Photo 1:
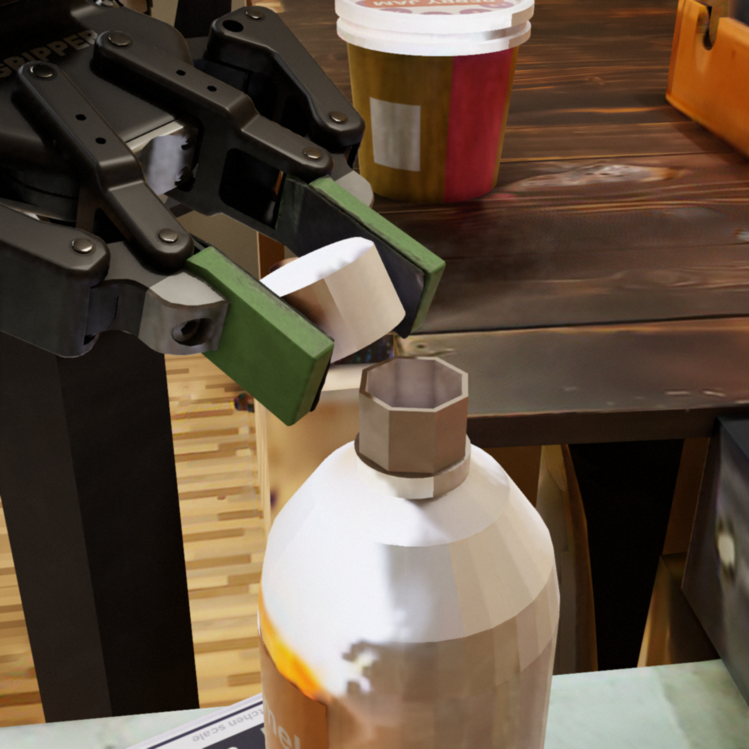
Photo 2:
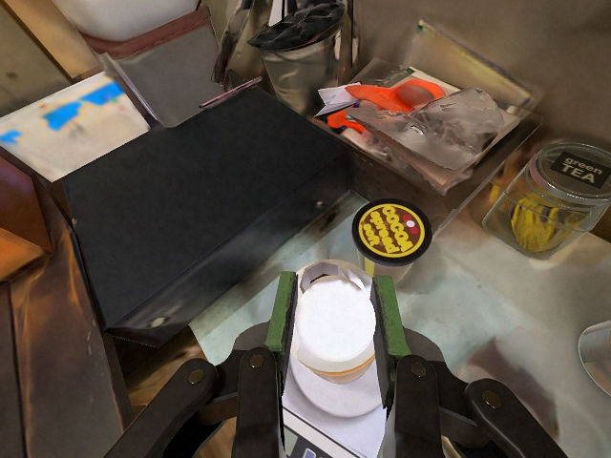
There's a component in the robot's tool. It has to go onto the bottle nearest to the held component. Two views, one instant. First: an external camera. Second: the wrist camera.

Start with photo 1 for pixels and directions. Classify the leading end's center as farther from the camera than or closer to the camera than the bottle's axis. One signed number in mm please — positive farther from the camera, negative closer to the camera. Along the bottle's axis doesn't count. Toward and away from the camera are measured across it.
5.3
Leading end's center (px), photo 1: (342, 340)
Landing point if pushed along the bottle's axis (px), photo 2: (334, 314)
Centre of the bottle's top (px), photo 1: (414, 382)
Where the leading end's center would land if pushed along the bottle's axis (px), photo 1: (342, 371)
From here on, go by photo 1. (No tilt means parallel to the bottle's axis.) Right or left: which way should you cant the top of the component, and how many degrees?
Right, 24.7 degrees
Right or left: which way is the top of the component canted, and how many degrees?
Left, 24.7 degrees
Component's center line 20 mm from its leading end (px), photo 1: (306, 265)
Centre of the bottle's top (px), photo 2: (324, 282)
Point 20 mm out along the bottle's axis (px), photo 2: (320, 267)
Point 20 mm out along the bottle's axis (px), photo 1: (416, 307)
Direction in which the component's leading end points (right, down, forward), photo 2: [0.09, 0.08, 0.99]
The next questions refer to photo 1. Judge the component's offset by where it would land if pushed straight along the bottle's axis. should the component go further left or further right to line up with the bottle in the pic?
further right
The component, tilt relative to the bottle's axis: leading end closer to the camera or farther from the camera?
Closer
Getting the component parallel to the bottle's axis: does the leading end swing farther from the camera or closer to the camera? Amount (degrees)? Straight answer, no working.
Farther, 13.6°
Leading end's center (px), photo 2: (333, 309)
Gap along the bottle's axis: 8.3 mm
